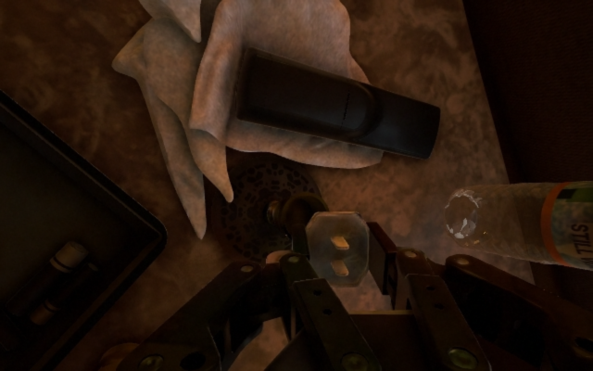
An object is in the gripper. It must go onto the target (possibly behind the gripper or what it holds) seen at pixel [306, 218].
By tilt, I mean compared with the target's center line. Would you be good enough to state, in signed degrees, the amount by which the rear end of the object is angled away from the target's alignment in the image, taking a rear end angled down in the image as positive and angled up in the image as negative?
+13°
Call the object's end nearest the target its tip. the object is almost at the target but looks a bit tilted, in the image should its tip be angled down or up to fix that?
its tip should be angled down.
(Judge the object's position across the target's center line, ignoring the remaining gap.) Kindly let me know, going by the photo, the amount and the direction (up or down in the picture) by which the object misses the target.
Down, 12.0 mm
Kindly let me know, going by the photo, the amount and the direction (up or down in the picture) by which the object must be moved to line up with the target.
Up, 12.0 mm
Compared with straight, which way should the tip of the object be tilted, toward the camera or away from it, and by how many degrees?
Toward the camera, 13°
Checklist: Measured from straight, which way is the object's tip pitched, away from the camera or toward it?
The tip is pitched 13° away from the camera.
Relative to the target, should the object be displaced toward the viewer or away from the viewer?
Toward the viewer
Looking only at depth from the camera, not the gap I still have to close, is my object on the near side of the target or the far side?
It's on the far side.
